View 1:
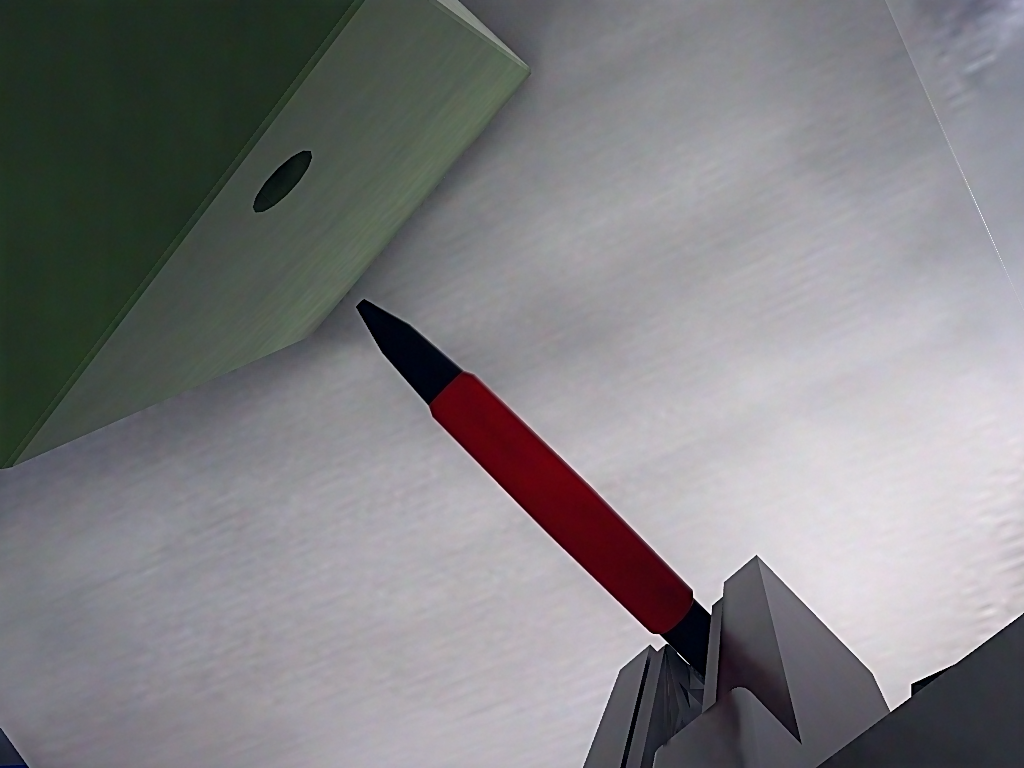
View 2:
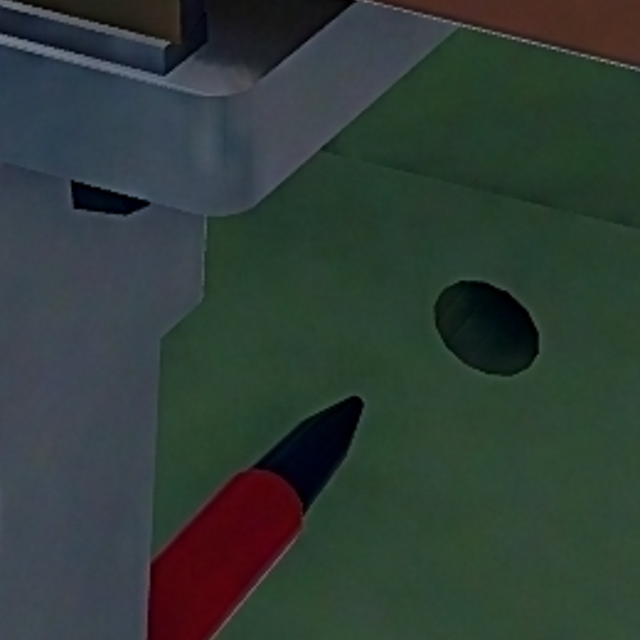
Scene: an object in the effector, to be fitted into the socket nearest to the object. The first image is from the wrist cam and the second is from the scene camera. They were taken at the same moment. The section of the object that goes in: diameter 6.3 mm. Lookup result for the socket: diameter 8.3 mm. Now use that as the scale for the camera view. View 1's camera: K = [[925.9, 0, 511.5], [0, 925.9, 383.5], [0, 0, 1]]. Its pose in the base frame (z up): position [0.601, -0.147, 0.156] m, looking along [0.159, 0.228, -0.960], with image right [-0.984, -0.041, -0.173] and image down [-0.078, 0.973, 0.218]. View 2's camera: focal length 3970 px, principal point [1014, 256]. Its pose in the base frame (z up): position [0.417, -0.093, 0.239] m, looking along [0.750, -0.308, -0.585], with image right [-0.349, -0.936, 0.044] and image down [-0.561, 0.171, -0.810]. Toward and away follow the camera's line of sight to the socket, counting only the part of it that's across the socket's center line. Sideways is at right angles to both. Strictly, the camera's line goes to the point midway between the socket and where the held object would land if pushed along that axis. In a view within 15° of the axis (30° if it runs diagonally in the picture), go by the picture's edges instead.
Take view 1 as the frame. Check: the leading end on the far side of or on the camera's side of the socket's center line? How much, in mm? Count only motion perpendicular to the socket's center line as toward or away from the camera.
Camera's side, 1.7 mm
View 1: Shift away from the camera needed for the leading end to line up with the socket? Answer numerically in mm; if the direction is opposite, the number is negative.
+1.7
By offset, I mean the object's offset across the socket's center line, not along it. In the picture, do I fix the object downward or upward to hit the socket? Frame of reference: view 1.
Fix it upward in the picture.
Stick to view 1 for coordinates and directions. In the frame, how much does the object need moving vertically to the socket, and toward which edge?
3.6 mm, toward the top edge
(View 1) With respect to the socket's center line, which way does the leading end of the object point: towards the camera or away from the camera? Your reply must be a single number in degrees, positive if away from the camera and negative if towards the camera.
+1
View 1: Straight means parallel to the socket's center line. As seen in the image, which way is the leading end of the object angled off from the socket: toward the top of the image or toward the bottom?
top
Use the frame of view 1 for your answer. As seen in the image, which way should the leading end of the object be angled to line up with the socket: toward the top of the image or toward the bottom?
bottom
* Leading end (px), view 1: [360, 303]
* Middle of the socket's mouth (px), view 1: [282, 181]
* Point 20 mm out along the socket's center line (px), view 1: [428, 317]
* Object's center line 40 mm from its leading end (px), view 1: [646, 587]
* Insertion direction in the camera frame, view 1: [-0.73, -0.68, -0.02]
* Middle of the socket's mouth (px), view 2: [486, 328]
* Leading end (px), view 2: [356, 402]
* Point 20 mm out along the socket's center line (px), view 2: [358, 492]
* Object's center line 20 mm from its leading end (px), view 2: [207, 569]
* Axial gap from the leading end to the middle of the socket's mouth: 14.3 mm
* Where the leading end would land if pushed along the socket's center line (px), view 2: [447, 289]
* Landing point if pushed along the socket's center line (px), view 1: [254, 204]
